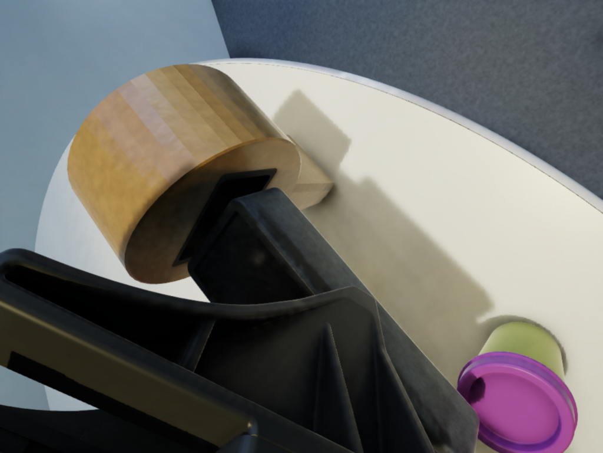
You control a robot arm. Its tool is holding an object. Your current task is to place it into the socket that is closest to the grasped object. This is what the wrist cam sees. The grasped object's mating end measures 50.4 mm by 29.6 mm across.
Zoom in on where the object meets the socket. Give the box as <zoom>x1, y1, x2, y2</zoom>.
<zoom>130, 140, 340, 350</zoom>
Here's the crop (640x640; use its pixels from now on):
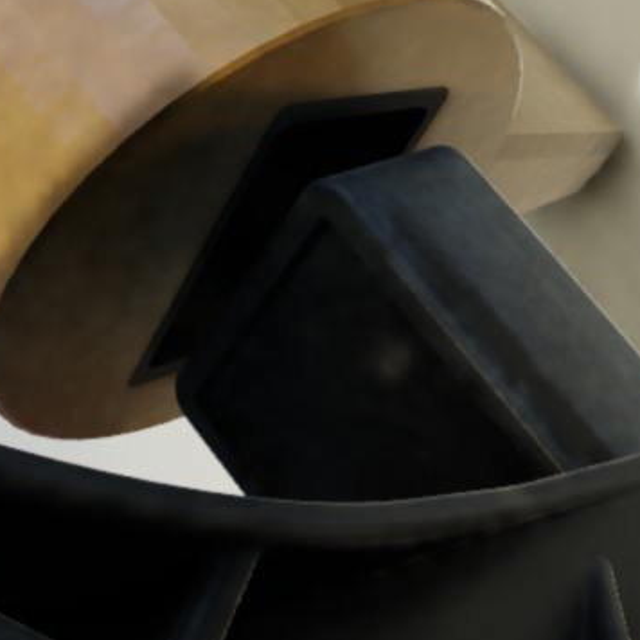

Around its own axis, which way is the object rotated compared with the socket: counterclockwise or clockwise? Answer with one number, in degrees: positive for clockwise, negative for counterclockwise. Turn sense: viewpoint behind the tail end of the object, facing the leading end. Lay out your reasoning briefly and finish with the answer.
Across its leading end, its midline runs from (236, 352) to (380, 151)
Matched to the socket, that would run from (237, 352) to (380, 151)
So it's rolled about 0°
Final answer: 0

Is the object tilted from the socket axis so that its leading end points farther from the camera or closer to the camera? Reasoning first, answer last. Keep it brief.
Leading end at (303, 259)
30 mm back along its center line: (432, 415)
If it were straight, that would be at (428, 414)
The difference has a component of 4.6 px farther from the camera
At about 1.67 px/mm, that's 4.6 / 1.67 = 2.8 mm
Its tail end leans asin(2.8 / 30) = 5° that way, so its leading end points closer to the camera
Final answer: closer

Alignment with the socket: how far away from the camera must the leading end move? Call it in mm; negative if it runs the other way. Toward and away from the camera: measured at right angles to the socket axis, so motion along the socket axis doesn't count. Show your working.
Leading end at (303, 259), socket at (287, 239)
Gap along the axis ≈ 7.9 mm
Pushed straight in, it lands at (272, 221)
Its miss has a component of 23.6 px closer to the camera
Scale that way ≈ 2.85 px/mm
Offset = 23.6 / 2.85 = 8.3 mm
Final answer: +8.3

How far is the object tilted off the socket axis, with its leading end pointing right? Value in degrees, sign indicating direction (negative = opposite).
-1

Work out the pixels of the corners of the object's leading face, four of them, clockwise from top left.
(308, 170), (442, 135), (299, 326), (165, 383)

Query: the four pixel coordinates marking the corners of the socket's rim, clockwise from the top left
(280, 125), (433, 105), (293, 322), (144, 370)

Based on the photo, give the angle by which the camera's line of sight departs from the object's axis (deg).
72°

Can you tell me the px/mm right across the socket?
6.5

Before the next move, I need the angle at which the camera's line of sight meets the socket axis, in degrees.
65°
